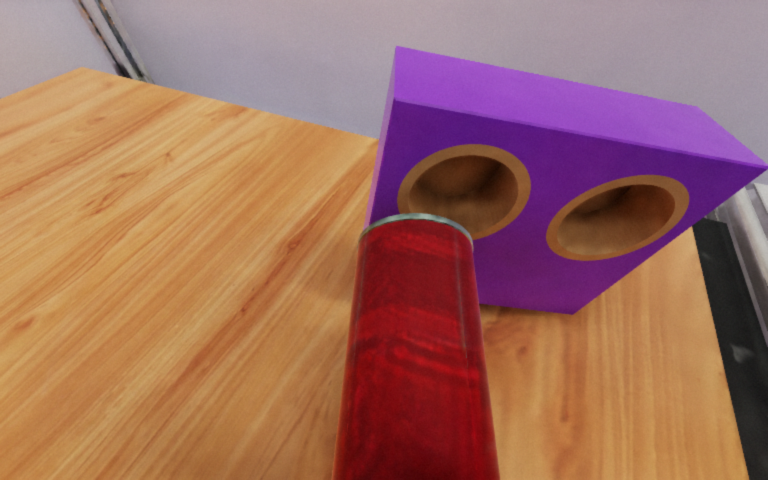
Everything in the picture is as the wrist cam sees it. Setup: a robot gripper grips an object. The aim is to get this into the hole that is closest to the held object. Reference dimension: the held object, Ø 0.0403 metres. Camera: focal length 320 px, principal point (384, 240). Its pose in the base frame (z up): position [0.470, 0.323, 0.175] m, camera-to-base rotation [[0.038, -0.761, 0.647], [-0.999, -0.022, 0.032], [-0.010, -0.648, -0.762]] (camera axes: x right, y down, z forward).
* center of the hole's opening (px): (461, 200)
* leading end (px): (414, 248)
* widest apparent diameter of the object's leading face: 115 px
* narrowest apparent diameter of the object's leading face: 62 px
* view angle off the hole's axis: 44°
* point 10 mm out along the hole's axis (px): (465, 219)
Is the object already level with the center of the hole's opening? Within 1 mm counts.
no
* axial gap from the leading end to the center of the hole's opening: 21.2 mm
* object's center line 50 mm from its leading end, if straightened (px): (418, 401)
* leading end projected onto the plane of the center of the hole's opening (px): (412, 206)
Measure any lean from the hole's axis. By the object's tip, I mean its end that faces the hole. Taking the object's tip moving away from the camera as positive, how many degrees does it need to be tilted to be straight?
6°
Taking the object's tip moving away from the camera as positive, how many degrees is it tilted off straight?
-6°
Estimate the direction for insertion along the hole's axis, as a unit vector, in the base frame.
[1.00, 0.00, 0.00]
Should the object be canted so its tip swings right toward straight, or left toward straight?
Left
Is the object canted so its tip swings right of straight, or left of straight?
Right
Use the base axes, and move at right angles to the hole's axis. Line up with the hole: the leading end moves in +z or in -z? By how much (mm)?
+z, 3.6 mm
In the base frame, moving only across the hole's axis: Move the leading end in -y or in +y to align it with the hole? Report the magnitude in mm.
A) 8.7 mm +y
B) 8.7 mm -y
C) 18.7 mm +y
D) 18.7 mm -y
D
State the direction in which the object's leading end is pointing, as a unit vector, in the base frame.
[0.99, -0.01, 0.11]
